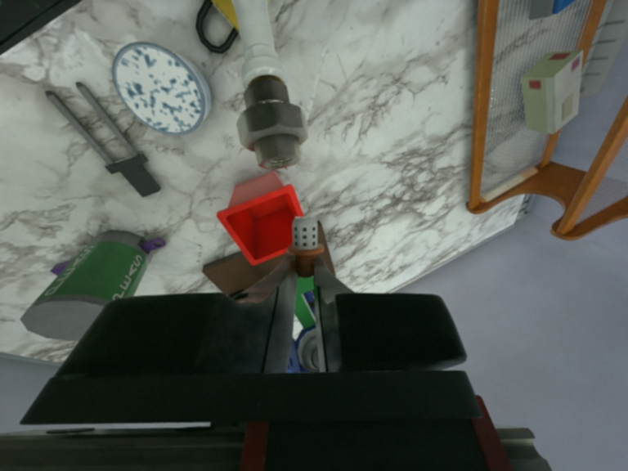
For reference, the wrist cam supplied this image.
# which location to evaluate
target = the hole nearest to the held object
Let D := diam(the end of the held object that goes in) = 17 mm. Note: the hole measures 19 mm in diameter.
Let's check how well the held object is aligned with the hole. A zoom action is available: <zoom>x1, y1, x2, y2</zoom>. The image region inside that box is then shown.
<zoom>200, 140, 370, 310</zoom>
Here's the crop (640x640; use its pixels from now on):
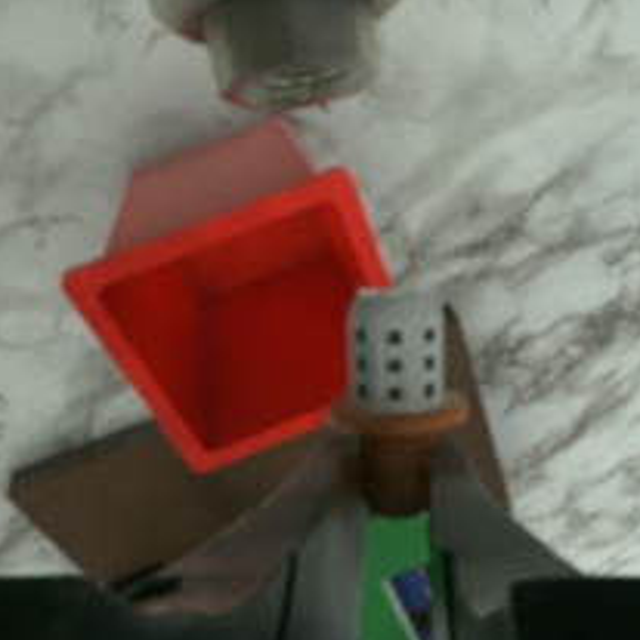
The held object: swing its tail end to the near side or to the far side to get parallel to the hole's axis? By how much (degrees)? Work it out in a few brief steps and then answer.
If it were straight, the held object would be seen about 91° from end-on
It's seen about 96° from end-on
Its tail end leans 96 - 91 = 5° to the far side, so its leading end points to the near side
Answer: 5 deg to the near side
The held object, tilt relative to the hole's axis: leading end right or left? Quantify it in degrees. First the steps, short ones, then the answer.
Leading end at (396, 292)
30 mm back along its center line: (397, 449)
If it were straight, that would be at (425, 450)
The difference has a component of 27.0 px left
At about 5.32 px/mm, that's 27.0 / 5.32 = 5.1 mm
Its tail end leans asin(5.1 / 30) = 10° that way, so its leading end points right
Answer: 10 deg right
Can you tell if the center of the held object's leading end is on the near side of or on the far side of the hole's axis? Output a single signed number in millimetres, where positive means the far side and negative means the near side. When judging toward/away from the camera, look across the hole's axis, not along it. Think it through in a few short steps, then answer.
Leading end at (396, 292), hole at (302, 90)
Gap along the axis ≈ 36.4 mm
Pushed straight in, it lands at (358, 89)
Its miss has a component of 8.3 px to the far side
Scale that way ≈ 1.51 px/mm
Offset = 8.3 / 1.51 = 5.5 mm
Answer: +5.5
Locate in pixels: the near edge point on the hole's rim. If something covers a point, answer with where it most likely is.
(296, 74)
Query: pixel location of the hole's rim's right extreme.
(358, 81)
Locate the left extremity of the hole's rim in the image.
(245, 99)
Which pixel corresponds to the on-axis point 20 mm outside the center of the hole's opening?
(325, 208)
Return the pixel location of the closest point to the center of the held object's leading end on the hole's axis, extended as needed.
(343, 302)
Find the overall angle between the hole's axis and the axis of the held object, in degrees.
11
